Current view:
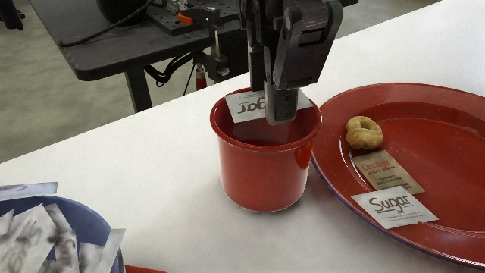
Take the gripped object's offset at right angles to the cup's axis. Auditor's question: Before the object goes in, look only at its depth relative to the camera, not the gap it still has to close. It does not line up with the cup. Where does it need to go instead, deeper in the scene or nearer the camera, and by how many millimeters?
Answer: Deeper in the scene, 5 mm
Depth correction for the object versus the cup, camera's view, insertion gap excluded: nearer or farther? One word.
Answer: farther
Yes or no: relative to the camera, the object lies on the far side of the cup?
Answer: No
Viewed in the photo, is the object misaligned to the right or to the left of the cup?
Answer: Left
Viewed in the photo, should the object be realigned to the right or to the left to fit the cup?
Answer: Right
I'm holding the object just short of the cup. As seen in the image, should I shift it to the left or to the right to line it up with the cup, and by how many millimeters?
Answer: To the right, 1 mm
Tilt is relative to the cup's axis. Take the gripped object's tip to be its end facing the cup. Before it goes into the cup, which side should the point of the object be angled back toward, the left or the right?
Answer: It should be angled back toward the left.
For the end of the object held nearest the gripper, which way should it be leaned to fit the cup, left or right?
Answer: right
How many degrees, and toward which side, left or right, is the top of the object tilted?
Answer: 4 degrees, left
